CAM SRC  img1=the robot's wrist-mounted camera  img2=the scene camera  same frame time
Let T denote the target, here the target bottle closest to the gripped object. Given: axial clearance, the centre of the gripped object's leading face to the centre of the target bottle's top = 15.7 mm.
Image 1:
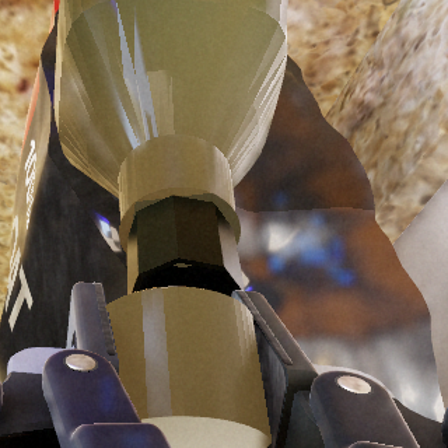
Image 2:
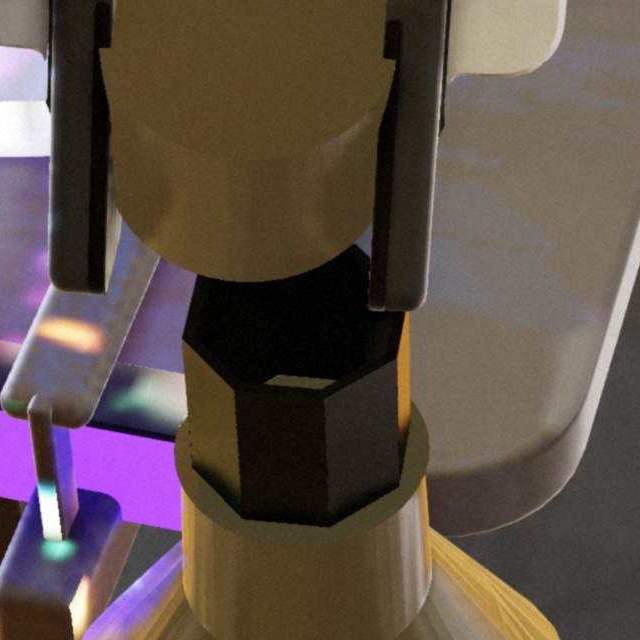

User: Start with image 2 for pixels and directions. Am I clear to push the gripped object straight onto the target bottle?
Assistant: No. Tilt the gripped object's rear end 2° to the left and 14° further from the camera, pivoting on its leading end. Move the gripped object 5 mm to the right and 9 mm nearer to the camera. Then guide it straight on.
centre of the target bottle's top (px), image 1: [185, 299]
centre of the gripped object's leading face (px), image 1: [172, 323]
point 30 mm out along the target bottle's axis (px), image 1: [196, 411]
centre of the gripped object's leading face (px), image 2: [248, 162]
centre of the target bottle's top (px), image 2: [296, 316]
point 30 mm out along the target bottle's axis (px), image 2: [287, 124]
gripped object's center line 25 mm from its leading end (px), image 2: [248, 35]
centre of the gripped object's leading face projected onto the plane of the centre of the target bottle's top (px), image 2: [253, 260]
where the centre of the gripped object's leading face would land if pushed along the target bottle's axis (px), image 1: [168, 269]
